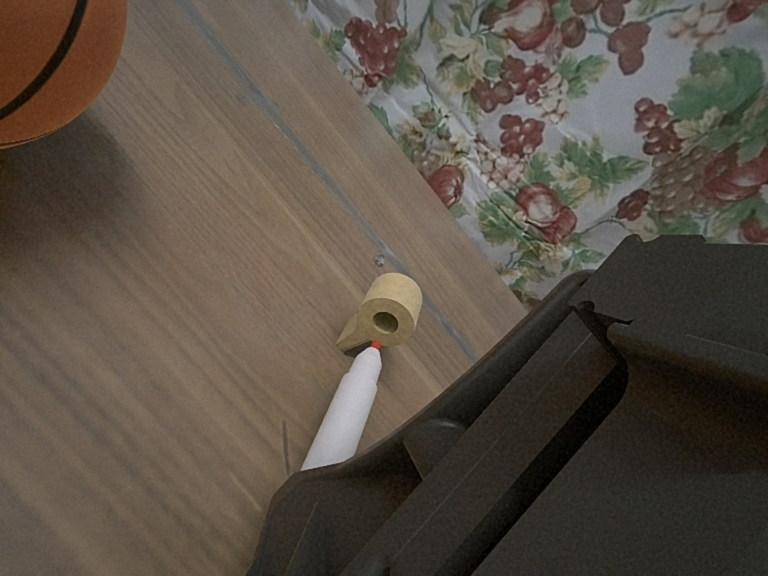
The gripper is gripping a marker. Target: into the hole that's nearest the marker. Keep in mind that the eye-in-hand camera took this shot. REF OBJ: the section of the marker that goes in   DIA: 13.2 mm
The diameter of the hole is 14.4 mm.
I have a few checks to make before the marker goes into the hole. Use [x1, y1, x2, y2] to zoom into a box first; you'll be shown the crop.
[300, 290, 440, 430]
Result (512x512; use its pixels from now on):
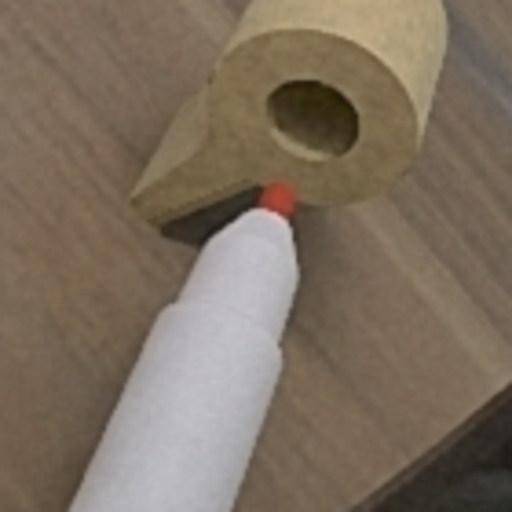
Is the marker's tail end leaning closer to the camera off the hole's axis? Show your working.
Leading end at [285, 182]
30 mm back along its center line: [211, 362]
If it were straight, that would be at [221, 339]
The difference has a component of 28.4 px farther from the camera
At about 5.68 px/mm, that's 28.4 / 5.68 = 5.0 mm
Its tail end leans asin(5.0 / 30) = 10° that way, so its leading end points closer to the camera
Final answer: no
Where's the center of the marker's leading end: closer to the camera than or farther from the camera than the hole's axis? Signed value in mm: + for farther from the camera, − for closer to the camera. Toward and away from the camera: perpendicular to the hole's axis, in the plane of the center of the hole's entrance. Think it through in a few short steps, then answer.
Leading end at [285, 182], hole at [311, 120]
Gap along the axis ≈ 12.1 mm
Pushed straight in, it lands at [305, 131]
Its miss has a component of 11.8 px farther from the camera
Scale that way ≈ 5.38 px/mm
Offset = 11.8 / 5.38 = 2.2 mm
Final answer: 2.2
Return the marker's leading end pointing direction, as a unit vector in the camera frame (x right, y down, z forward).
[0.28, -0.62, 0.73]
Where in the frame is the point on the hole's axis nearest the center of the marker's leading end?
[291, 171]
